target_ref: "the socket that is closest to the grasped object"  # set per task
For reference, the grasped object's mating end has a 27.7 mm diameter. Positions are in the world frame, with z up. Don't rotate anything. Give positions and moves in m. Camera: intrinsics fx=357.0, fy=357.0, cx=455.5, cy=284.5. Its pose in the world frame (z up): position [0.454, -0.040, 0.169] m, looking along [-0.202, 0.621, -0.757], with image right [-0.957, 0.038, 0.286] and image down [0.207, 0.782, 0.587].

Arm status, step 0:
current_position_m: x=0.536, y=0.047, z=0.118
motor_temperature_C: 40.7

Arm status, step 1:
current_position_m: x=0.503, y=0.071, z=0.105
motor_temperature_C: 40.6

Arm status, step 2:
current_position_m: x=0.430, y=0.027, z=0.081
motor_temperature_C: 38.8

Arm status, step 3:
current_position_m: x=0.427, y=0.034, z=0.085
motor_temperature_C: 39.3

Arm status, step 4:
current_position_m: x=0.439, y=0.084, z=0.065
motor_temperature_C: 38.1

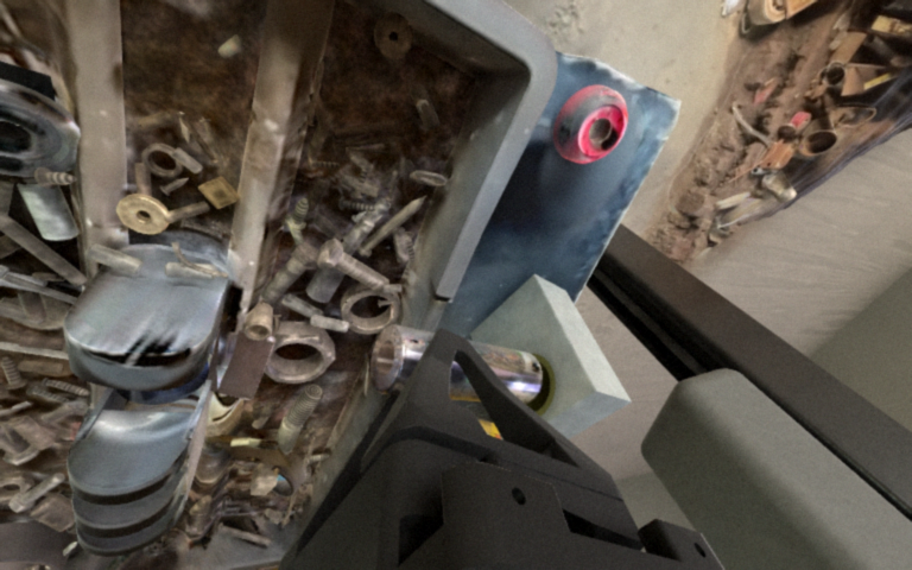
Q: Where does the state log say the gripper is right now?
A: x=0.439, y=0.084, z=0.065

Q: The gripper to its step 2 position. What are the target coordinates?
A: x=0.430, y=0.027, z=0.081

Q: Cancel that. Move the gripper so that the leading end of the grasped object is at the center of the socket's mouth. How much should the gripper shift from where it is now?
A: x=-0.004, y=0.010, z=-0.001
